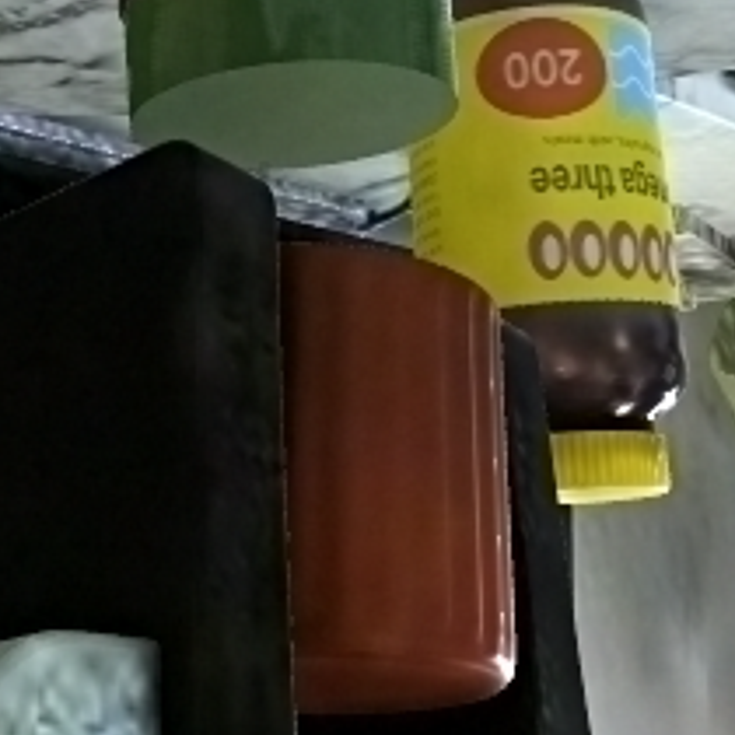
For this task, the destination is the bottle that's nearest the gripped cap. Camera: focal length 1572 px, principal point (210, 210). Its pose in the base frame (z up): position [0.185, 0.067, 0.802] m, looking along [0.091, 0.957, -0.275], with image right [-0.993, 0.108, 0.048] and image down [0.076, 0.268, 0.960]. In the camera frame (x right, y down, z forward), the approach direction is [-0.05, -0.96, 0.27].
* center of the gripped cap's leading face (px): (302, 319)
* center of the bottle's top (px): (293, 121)
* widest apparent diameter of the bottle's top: 333 px
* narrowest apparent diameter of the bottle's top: 108 px
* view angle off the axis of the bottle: 71°
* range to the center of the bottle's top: 9.8 cm
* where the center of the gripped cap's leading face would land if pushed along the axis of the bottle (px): (289, 129)
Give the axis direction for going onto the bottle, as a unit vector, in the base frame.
[0.00, 0.00, -1.00]
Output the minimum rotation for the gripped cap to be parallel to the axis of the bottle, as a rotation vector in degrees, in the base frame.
[-10, -4, 0]
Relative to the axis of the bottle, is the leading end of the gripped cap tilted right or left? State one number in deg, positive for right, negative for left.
+4
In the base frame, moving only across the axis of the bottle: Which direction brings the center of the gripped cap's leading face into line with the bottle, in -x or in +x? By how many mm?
0 mm
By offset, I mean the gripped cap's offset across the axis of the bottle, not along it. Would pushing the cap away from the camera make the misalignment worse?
Yes
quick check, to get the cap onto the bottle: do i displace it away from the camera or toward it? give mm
toward the camera, 2 mm
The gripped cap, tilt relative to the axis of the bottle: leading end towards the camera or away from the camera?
away
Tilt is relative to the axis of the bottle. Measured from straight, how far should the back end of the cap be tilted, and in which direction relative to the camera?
10°, away from the camera
